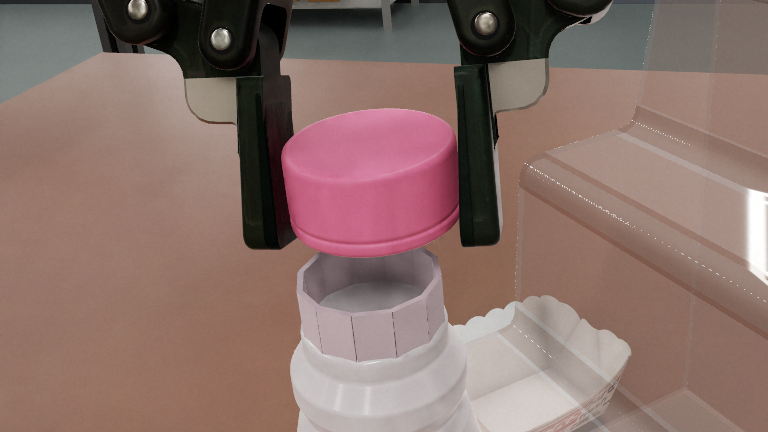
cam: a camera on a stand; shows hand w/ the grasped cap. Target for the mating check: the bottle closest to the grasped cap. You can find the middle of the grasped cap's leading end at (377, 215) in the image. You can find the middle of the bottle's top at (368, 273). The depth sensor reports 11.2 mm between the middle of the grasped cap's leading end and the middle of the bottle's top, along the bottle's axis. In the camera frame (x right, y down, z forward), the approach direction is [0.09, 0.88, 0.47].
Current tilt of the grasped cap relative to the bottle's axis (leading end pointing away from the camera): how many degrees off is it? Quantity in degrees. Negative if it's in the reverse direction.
0
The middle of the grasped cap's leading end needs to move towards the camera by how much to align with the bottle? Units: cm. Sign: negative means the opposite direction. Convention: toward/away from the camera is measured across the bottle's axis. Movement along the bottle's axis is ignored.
0.70
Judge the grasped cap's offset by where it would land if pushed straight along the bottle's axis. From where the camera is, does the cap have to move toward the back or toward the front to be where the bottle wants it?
front
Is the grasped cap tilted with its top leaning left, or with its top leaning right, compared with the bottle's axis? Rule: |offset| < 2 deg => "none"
none
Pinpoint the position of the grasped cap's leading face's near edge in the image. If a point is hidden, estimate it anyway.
(382, 259)
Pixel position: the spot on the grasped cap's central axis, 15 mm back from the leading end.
(369, 156)
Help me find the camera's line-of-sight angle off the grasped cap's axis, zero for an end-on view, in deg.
62 deg
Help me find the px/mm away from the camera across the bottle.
2.3
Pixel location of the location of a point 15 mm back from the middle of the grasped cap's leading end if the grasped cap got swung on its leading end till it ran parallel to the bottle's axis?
(370, 155)
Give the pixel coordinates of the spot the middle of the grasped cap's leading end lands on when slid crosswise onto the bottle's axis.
(363, 231)
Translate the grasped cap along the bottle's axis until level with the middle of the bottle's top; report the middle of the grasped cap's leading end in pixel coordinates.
(381, 256)
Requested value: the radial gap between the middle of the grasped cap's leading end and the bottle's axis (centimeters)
0.78 cm
